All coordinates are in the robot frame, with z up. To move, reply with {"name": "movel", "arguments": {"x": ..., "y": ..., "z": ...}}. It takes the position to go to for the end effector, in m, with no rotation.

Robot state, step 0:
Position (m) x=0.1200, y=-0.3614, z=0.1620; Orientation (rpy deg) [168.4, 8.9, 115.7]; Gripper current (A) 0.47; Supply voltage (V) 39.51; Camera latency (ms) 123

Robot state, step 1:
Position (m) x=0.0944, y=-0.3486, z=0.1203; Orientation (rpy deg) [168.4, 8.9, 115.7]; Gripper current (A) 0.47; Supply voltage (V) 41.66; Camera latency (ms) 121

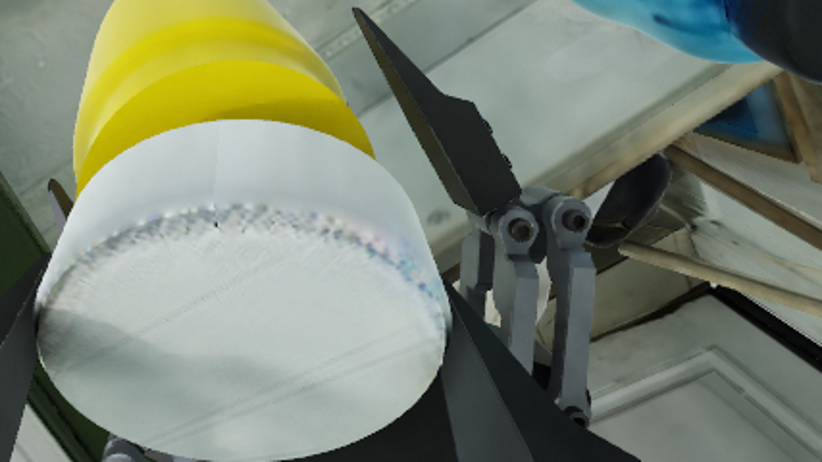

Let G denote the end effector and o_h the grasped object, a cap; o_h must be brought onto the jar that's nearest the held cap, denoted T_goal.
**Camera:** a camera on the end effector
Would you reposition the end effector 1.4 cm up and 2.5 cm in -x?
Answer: {"name": "movel", "arguments": {"x": 0.0694, "y": -0.3486, "z": 0.1343}}
